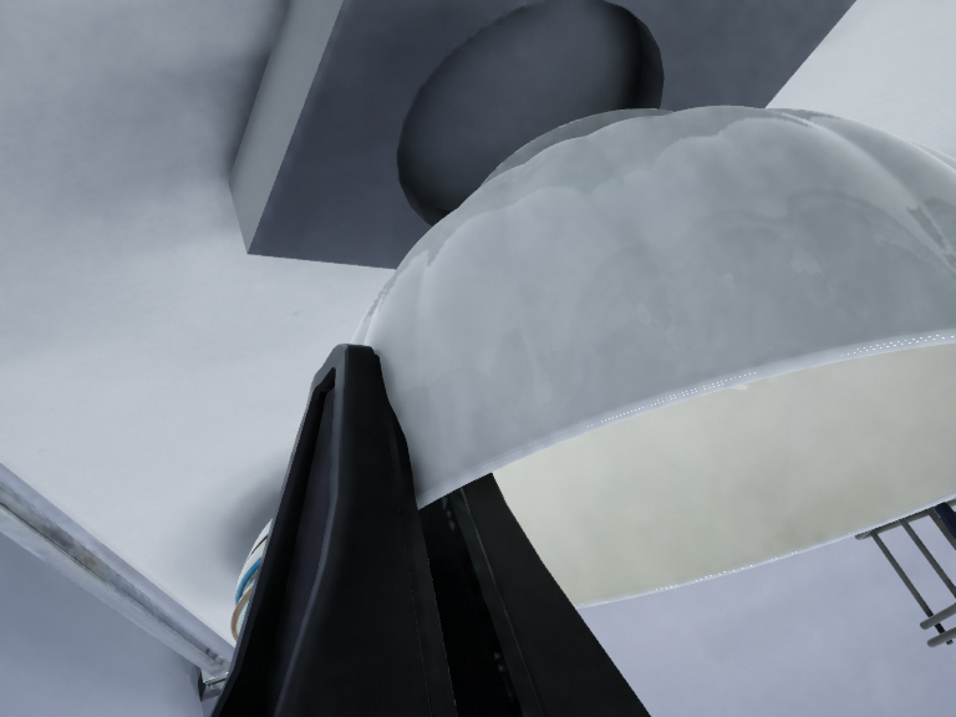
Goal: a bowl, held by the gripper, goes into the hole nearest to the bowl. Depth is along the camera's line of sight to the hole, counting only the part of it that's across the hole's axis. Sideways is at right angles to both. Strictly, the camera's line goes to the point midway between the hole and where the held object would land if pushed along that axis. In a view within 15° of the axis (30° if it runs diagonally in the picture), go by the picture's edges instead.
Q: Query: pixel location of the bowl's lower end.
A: (594, 212)

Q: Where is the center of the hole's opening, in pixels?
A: (533, 136)

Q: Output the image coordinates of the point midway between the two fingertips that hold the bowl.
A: (343, 410)

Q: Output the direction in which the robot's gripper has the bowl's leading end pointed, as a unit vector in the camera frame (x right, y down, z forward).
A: [-0.20, -0.86, 0.47]

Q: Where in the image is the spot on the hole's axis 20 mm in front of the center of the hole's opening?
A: (566, 189)

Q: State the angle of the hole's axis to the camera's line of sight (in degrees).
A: 46

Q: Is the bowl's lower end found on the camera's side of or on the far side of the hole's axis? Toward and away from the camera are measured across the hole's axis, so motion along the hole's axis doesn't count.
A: Camera's side

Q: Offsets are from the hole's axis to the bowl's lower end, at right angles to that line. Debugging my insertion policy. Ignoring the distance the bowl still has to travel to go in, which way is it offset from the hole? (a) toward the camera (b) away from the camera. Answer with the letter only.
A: a
